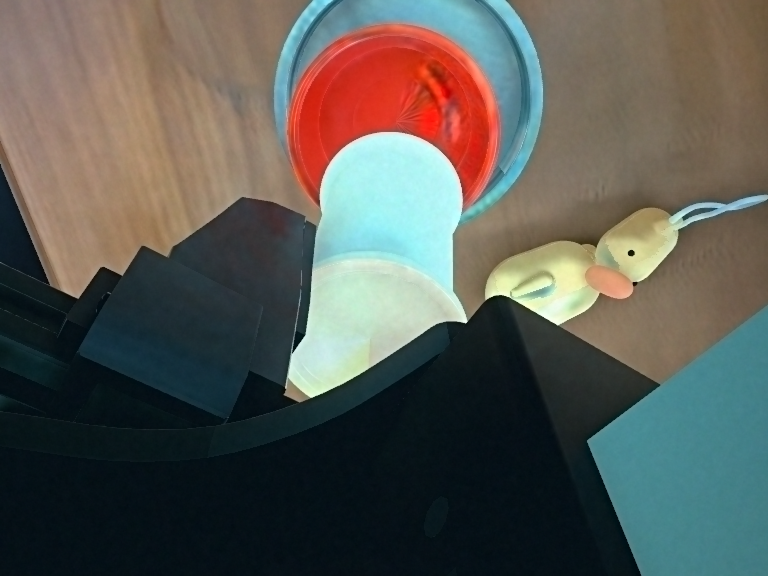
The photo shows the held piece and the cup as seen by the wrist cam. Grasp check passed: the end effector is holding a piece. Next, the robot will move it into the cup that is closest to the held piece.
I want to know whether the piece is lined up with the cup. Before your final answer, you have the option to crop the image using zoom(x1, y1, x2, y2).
zoom(190, 0, 640, 450)
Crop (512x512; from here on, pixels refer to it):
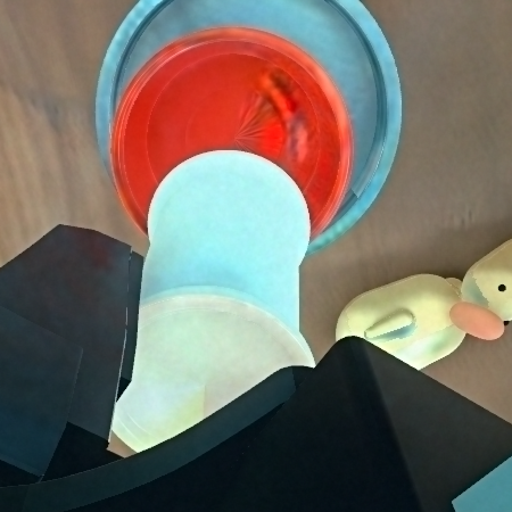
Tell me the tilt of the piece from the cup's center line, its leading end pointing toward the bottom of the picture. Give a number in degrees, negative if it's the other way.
-11
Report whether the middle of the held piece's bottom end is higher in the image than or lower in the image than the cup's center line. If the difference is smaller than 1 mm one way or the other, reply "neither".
lower
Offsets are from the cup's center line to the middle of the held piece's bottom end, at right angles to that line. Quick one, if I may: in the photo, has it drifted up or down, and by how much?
Down, 9.9 mm
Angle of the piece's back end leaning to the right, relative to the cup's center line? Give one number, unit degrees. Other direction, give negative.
-2
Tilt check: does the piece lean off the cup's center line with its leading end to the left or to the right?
right
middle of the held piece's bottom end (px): [228, 226]
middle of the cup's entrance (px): [231, 157]
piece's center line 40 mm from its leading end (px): [210, 352]
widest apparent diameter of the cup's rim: 223 px
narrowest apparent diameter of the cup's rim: 218 px
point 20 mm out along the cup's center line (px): [228, 177]
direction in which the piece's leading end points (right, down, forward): [0.07, -0.55, 0.83]
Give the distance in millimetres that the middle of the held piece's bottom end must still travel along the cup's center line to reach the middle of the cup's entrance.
Hard to tell from nearly end-on: about 11 to 27 mm. A side view would settle it.
